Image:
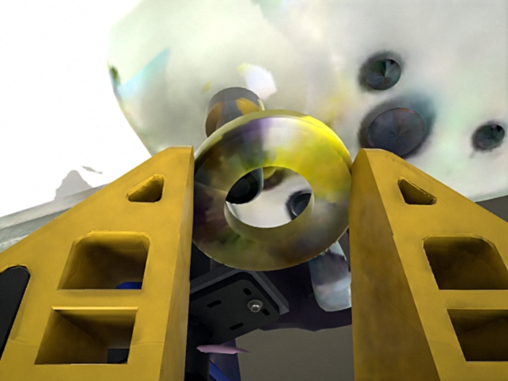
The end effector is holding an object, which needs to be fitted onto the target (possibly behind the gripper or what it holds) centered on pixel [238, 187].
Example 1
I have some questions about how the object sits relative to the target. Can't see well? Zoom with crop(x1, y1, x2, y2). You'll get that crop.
crop(120, 80, 400, 360)
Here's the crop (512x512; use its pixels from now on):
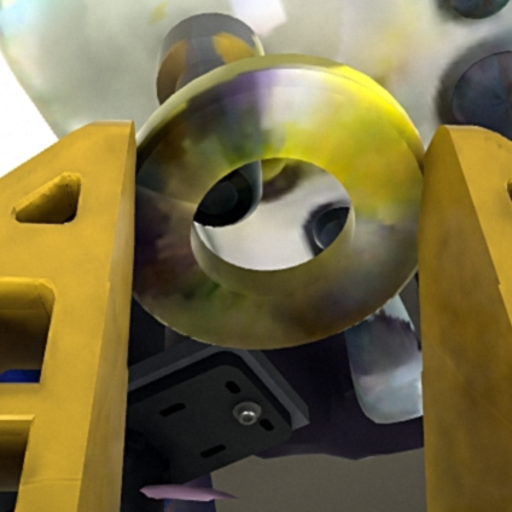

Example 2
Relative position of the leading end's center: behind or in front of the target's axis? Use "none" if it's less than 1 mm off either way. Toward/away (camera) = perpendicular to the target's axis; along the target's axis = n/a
in front

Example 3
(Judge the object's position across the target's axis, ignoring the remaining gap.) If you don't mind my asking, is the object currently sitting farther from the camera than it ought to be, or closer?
closer

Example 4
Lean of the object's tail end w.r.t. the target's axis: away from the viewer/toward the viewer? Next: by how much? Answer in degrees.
toward, 6°

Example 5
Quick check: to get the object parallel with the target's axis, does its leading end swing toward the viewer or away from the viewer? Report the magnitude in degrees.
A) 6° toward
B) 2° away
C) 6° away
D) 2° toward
A

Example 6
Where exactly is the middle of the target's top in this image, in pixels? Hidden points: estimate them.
[216, 196]

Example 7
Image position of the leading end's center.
[267, 202]

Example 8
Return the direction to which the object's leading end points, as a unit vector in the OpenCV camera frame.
[-0.04, -0.53, 0.85]

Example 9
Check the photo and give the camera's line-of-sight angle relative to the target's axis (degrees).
37°

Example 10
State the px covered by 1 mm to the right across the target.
8.6

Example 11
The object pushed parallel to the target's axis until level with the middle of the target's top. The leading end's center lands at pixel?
[265, 180]
